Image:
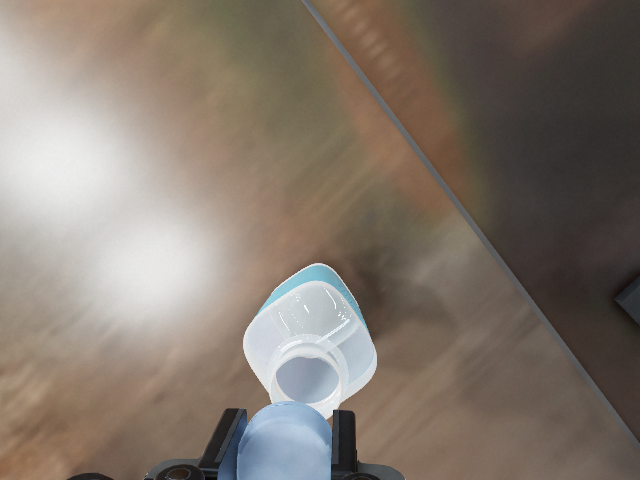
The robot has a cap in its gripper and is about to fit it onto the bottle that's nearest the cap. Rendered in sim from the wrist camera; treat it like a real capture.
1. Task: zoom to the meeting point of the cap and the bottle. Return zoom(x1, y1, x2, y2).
zoom(190, 280, 390, 480)
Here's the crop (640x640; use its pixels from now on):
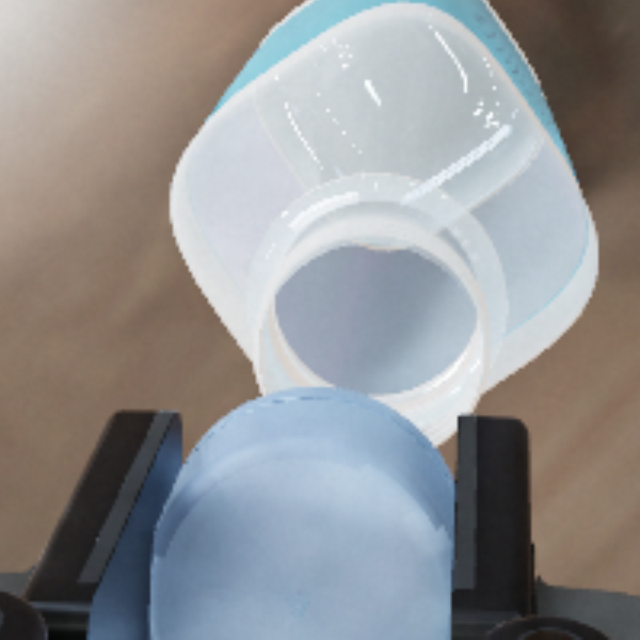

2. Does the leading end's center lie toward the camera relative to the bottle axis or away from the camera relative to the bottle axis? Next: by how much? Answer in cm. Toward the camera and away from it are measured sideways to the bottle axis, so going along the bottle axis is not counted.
1.44 cm away

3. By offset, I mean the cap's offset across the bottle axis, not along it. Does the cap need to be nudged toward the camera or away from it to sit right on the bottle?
Toward it

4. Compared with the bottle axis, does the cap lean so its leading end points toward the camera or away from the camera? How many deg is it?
4° away

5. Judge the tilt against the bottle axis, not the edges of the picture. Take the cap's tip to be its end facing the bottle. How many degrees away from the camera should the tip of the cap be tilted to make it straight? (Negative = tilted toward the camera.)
-4°

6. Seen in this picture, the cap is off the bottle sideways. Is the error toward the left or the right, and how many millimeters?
Toward the left, 3.2 mm

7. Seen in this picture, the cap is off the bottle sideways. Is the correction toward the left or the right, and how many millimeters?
Toward the right, 3.2 mm
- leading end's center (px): [316, 535]
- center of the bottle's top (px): [371, 351]
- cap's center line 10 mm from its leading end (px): [306, 577]
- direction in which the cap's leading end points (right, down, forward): [0.03, 0.02, 1.00]
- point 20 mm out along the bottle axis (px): [363, 424]
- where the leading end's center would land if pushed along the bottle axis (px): [326, 472]
